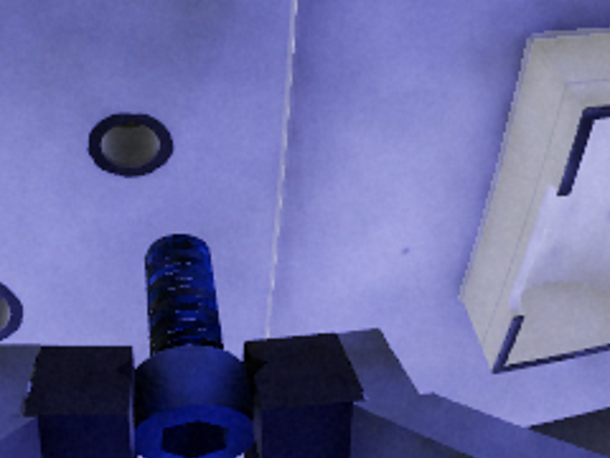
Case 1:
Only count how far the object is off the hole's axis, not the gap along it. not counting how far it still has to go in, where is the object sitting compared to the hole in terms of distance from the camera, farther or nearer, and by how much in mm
nearer, 3.4 mm

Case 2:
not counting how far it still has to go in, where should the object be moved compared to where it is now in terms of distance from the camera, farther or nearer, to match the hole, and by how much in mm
farther, 3.4 mm

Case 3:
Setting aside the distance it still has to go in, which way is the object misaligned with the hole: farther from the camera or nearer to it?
Nearer

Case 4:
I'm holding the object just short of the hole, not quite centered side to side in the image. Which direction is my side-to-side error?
Rightward.

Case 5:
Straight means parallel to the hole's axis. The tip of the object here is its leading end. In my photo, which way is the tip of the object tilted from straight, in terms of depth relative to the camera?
Away from the camera
